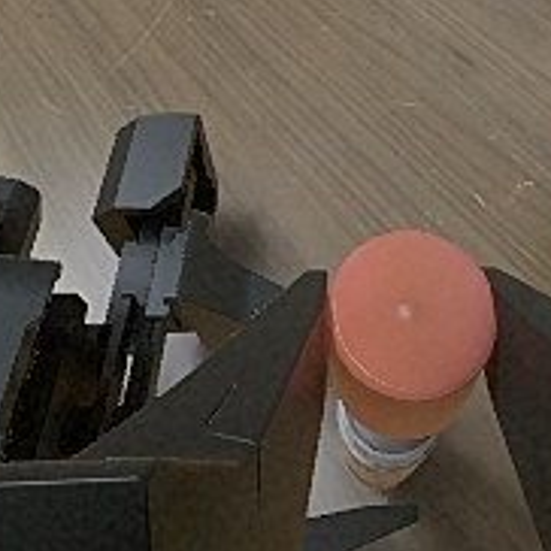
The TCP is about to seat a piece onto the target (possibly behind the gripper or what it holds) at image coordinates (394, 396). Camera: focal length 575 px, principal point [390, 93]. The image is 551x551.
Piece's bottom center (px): [402, 356]
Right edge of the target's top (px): [448, 396]
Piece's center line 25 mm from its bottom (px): [413, 304]
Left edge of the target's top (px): [339, 395]
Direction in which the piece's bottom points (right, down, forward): [-0.05, 0.67, 0.74]
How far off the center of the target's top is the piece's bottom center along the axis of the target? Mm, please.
Hard to tell from nearly end-on: probably 23 to 39 mm. A look from the side would settle it.
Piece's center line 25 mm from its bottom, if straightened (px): [412, 318]
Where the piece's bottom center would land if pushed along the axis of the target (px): [394, 387]
